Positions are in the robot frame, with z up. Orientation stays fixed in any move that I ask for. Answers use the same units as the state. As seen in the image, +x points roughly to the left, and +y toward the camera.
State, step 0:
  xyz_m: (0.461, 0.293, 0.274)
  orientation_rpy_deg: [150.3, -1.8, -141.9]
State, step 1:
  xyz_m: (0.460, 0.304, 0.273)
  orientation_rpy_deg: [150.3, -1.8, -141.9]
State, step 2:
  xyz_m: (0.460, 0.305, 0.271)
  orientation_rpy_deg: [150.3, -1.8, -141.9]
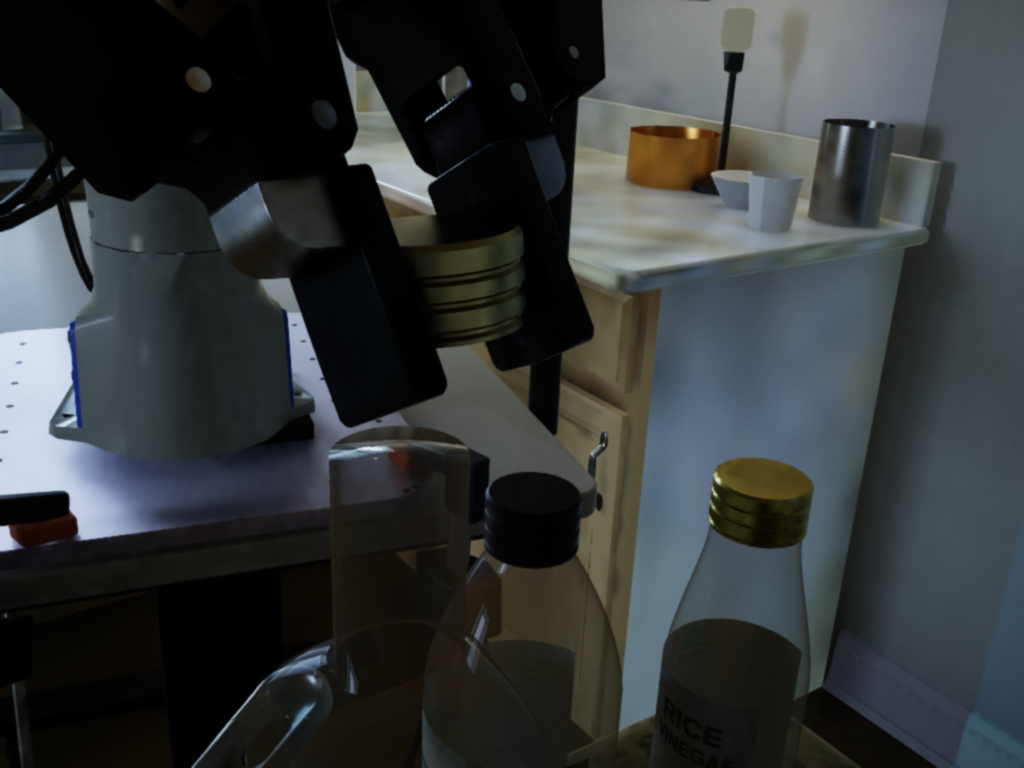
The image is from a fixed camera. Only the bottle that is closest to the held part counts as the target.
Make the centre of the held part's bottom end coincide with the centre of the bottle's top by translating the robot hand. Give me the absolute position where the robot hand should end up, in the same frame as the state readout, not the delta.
(0.467, 0.310, 0.248)
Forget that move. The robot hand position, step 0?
(0.461, 0.293, 0.274)
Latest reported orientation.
[150.3, -1.8, -141.9]
